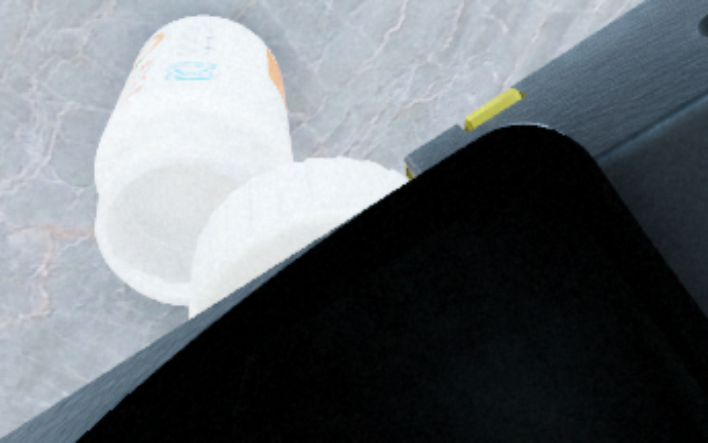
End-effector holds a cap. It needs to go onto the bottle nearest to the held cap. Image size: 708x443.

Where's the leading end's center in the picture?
[323, 273]
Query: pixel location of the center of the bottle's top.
[189, 237]
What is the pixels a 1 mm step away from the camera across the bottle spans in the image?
4.3
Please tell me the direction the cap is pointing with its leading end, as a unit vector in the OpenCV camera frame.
[-0.10, -0.58, 0.81]
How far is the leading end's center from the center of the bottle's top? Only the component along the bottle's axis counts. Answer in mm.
24 mm
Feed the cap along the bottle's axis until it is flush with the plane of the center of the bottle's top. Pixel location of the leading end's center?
[310, 200]
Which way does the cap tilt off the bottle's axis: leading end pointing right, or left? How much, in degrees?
1° left
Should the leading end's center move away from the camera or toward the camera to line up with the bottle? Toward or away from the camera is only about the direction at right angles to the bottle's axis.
Away
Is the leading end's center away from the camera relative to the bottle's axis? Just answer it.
No
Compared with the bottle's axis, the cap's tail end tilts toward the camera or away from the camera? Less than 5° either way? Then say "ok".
ok
